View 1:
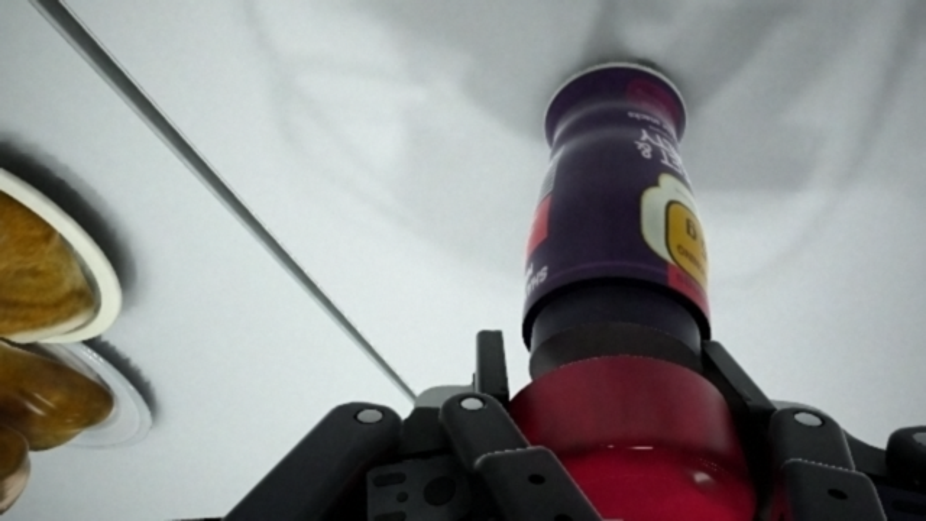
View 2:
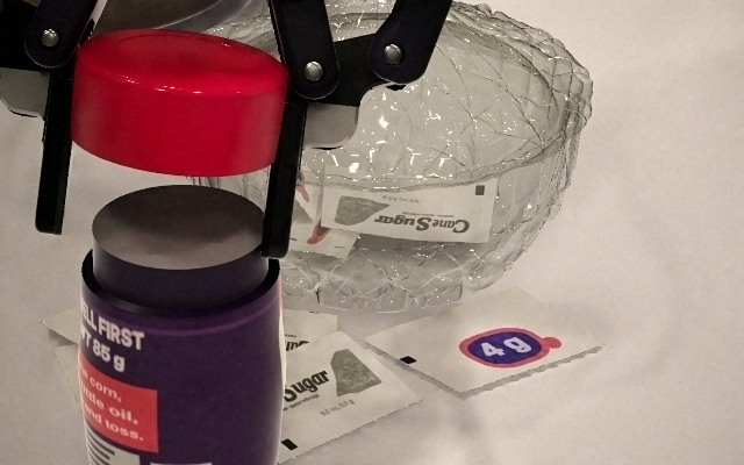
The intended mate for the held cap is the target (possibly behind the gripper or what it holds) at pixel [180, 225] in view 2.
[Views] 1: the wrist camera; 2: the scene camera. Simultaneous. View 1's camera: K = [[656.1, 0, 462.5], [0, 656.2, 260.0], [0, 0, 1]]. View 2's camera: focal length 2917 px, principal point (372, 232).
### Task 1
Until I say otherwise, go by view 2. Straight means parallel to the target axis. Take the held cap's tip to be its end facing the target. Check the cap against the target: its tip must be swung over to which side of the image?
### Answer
Right
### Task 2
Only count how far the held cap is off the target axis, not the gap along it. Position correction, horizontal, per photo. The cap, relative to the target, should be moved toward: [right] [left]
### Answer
Right
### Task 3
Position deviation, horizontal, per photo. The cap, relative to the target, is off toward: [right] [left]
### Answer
Left
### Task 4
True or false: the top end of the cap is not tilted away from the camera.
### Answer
False
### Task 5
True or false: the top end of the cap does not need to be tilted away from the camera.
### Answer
True
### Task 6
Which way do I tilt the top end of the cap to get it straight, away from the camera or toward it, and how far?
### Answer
Toward the camera, 9 degrees
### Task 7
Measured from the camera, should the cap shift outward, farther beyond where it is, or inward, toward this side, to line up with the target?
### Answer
Inward
